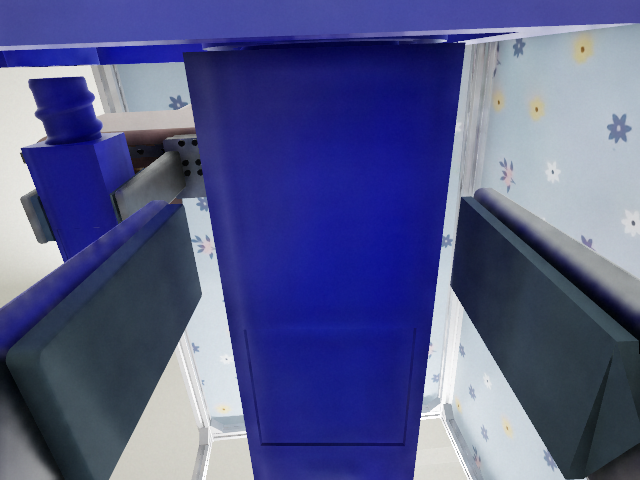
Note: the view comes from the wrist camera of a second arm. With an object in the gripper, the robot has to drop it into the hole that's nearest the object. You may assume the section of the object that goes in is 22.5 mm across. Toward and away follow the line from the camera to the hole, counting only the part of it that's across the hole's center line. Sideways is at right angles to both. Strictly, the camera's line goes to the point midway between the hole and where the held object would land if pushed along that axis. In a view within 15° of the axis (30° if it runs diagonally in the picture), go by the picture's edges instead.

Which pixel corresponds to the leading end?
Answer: [56, 77]
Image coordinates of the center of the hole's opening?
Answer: [56, 65]
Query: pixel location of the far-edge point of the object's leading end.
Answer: [56, 77]
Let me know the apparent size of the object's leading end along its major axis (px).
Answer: 58 px
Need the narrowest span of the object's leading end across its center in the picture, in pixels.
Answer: 1 px
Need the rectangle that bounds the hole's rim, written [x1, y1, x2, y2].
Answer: [20, 64, 90, 66]
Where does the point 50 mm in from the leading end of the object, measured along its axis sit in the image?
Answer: [92, 191]
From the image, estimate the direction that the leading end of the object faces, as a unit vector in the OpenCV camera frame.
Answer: [-0.04, -0.90, -0.43]
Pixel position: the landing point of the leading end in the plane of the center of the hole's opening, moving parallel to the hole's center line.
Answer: [53, 65]
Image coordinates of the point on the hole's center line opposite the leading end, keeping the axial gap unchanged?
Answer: [59, 77]
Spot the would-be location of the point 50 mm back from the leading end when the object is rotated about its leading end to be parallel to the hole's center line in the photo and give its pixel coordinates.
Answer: [91, 192]
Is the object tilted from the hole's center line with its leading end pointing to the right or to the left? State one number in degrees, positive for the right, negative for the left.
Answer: -1
